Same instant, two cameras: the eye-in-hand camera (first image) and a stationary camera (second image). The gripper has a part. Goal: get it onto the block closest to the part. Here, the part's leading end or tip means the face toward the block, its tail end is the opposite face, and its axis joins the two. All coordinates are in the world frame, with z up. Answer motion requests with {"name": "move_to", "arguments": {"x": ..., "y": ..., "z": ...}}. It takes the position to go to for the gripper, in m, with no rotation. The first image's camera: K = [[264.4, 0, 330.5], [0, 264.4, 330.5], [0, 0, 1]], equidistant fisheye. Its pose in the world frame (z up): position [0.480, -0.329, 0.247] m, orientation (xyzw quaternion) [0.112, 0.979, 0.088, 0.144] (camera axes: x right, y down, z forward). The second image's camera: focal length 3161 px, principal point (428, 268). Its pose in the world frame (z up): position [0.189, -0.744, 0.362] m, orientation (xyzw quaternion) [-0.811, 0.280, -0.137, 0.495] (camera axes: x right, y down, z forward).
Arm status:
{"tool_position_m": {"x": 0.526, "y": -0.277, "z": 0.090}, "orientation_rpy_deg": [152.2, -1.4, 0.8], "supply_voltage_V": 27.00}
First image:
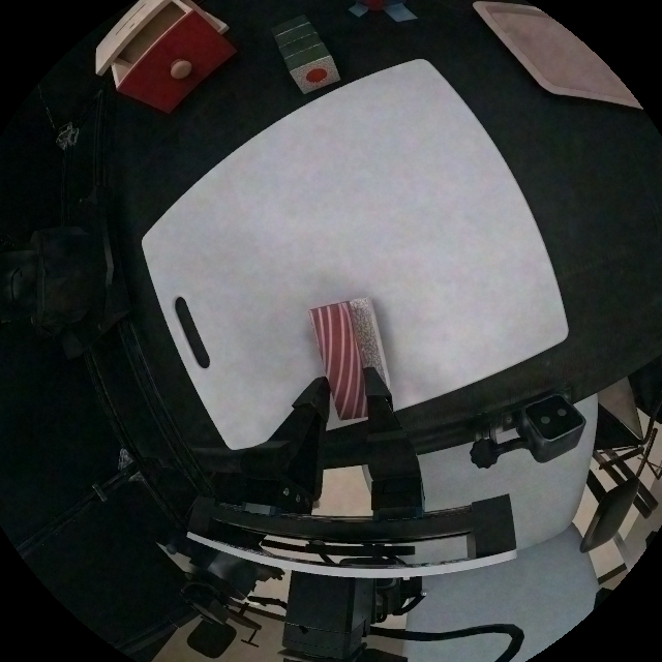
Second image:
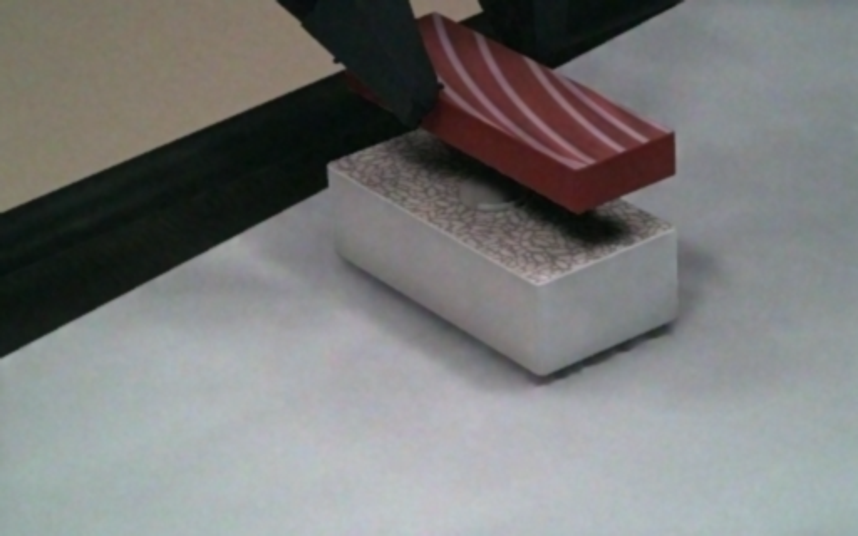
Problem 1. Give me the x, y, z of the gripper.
{"x": 0.526, "y": -0.277, "z": 0.090}

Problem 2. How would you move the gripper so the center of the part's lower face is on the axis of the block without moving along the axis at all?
{"name": "move_to", "arguments": {"x": 0.522, "y": -0.278, "z": 0.090}}
